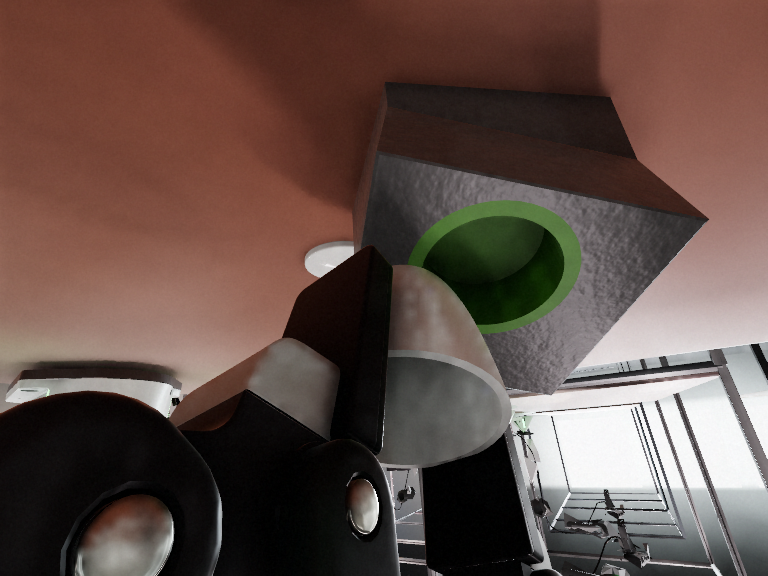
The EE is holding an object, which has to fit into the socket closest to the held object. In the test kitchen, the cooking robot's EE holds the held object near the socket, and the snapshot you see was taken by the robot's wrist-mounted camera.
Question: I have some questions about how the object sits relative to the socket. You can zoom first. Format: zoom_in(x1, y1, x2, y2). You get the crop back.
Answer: zoom_in(160, 60, 610, 510)
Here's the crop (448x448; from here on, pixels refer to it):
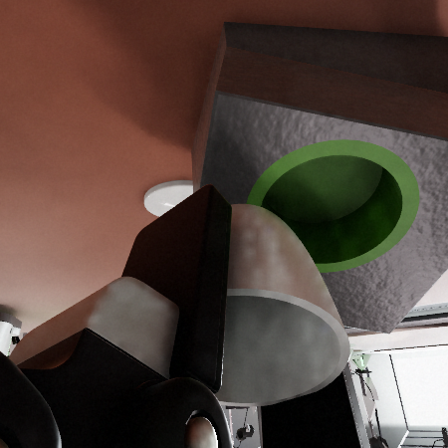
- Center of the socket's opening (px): (328, 216)
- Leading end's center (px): (241, 241)
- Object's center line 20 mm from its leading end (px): (241, 297)
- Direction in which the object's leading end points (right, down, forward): [0.04, -0.63, 0.78]
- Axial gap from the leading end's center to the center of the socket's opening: 12 mm
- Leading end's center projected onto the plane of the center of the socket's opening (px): (242, 214)

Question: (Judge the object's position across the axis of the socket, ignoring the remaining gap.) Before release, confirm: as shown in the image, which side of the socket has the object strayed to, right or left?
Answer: Left

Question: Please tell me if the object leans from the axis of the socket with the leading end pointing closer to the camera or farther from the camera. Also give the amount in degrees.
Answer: 1° farther
